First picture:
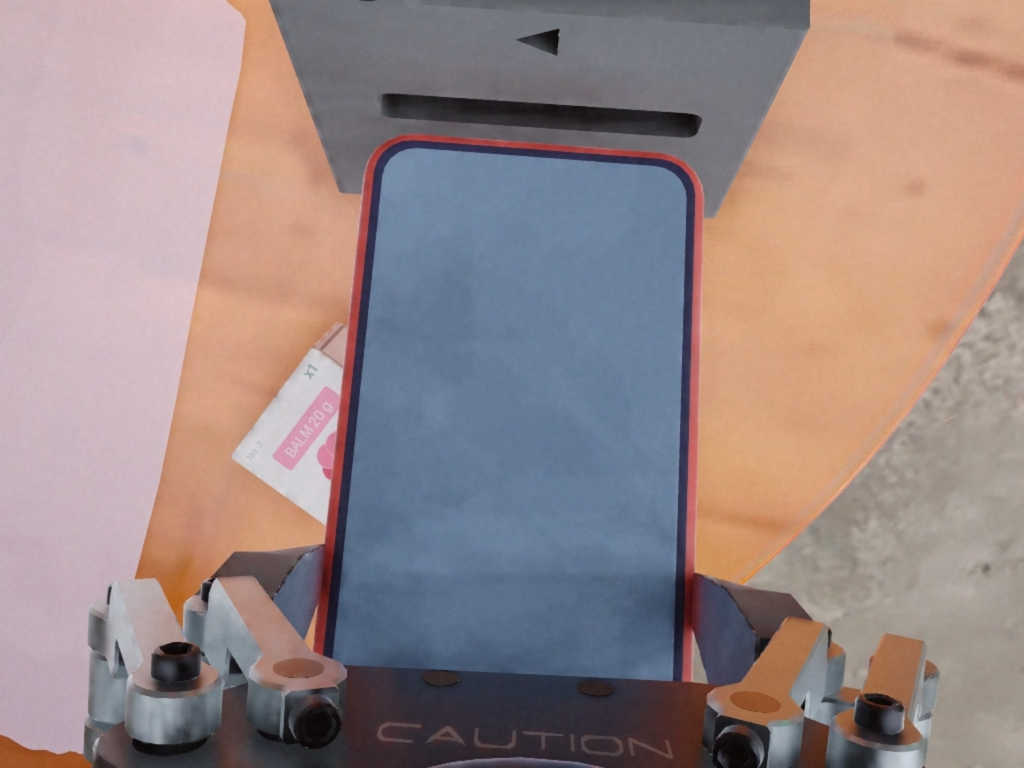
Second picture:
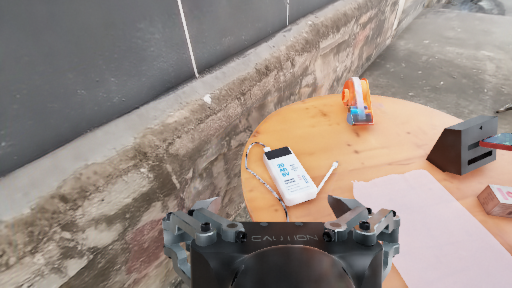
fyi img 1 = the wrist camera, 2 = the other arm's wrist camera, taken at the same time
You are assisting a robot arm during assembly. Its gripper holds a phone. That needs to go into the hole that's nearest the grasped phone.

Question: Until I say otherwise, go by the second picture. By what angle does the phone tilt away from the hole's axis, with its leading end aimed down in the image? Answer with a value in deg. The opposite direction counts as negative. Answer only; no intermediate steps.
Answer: 1

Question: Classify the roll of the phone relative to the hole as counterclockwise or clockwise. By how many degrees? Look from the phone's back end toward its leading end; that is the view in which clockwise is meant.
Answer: 1° clockwise

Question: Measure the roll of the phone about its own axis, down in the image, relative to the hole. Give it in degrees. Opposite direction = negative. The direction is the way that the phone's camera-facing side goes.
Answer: -1

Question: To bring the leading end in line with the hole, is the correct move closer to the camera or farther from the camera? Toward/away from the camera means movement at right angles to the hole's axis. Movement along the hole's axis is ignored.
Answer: farther

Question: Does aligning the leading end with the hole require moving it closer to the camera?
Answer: no
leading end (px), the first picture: x=536, y=149
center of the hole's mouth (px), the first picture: x=539, y=115
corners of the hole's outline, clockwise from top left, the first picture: x=375, y=92, x=704, y=114, x=695, y=138, x=381, y=117
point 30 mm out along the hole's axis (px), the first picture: x=531, y=229
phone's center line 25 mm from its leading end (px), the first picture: x=530, y=250
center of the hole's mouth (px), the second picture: x=480, y=143
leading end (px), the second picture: x=489, y=139
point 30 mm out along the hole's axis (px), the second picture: x=498, y=145
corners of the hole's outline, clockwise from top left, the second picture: x=467, y=145, x=493, y=135, x=492, y=140, x=467, y=151
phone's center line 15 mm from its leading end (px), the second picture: x=498, y=140
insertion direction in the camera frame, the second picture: [-0.31, -0.18, 0.93]
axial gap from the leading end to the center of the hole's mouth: 14.5 mm
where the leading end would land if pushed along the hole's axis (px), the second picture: x=480, y=138
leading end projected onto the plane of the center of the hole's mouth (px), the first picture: x=540, y=93
